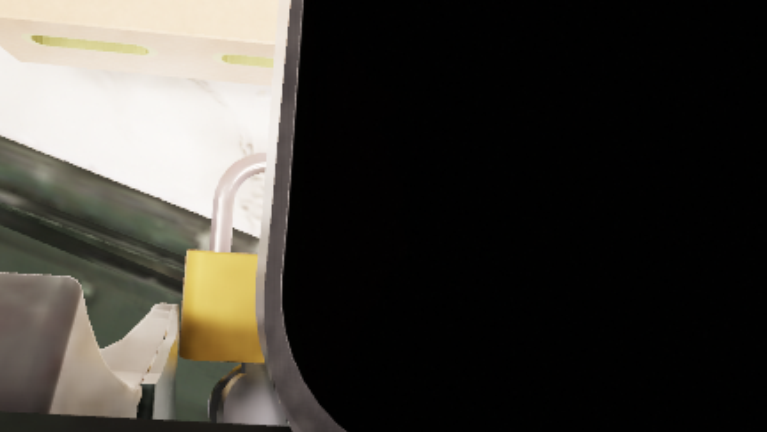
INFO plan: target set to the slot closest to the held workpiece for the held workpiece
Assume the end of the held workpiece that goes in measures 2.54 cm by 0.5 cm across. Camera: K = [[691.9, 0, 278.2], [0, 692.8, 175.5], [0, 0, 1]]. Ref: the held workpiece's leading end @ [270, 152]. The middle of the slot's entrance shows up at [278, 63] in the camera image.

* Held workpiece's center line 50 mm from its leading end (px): [255, 366]
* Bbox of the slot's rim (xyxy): [221, 54, 335, 72]
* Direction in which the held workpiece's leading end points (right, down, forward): [0.07, -0.99, 0.11]
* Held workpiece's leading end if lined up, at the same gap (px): [270, 158]
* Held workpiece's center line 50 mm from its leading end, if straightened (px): [250, 365]
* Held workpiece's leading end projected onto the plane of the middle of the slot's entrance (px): [279, 51]
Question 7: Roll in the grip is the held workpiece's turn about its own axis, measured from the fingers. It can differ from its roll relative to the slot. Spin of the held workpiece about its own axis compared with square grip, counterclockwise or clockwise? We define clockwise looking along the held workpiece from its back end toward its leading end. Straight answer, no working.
Clockwise
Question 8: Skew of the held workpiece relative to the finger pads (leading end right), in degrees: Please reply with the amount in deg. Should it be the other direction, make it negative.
0
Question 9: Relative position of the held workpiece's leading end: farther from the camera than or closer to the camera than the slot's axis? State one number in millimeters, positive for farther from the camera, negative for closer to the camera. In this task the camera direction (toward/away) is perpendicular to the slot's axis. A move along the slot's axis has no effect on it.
-11.4
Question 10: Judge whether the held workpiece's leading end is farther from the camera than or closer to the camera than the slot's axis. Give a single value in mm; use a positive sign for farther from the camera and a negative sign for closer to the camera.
-11.4
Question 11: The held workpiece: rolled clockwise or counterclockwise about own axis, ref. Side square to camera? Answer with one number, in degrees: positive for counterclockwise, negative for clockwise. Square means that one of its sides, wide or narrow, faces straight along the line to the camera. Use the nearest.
-9
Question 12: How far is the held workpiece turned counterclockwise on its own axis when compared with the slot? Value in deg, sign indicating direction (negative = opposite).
-8
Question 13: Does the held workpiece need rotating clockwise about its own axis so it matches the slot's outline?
No
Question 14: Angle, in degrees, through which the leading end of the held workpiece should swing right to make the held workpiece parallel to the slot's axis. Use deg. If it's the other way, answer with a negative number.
+1
